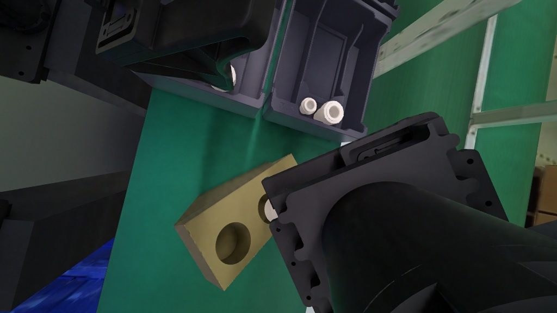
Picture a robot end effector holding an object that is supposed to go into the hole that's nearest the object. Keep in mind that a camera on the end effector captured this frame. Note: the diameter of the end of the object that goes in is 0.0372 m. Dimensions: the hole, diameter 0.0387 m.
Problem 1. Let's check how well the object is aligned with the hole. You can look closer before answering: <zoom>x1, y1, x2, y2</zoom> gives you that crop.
<zoom>220, 160, 320, 260</zoom>
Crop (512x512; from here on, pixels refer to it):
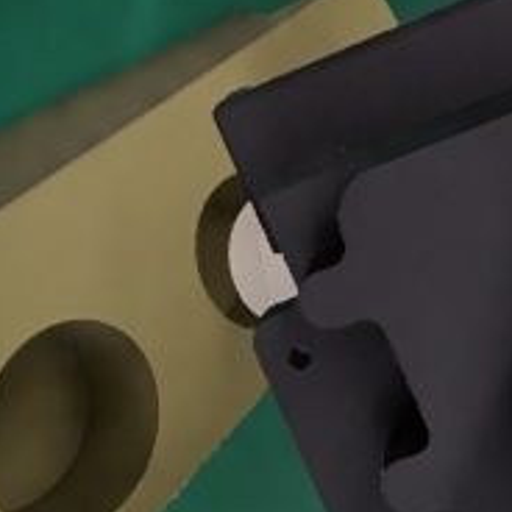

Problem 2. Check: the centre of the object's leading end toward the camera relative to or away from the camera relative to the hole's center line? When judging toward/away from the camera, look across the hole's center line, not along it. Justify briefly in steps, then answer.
Leading end at [277, 256], hole at [260, 247]
Gap along the axis ≈ 9.1 mm
Pushed straight in, it lands at [255, 259]
Its miss has a component of 6.8 px toward the camera
Scale that way ≈ 3.2 px/mm
Offset = 6.8 / 3.2 = 2.1 mm
So: toward

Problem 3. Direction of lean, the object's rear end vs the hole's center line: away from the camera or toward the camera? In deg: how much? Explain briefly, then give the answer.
If it were straight, the object would be seen about 38° from end-on
It's seen about 40° from end-on
Its rear end leans 40 - 38 = 2° away from the camera, so its leading end points toward the camera
So: 2 degrees away

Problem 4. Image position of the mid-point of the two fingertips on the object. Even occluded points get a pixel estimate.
[414, 207]

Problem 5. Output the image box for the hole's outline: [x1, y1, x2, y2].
[195, 169, 318, 329]

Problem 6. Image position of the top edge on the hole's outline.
[250, 169]

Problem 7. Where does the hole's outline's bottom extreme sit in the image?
[270, 328]

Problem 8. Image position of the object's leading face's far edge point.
[322, 248]

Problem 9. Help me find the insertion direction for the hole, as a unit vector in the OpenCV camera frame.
[-0.63, 0.33, 0.70]

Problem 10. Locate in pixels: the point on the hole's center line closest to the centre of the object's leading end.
[282, 243]
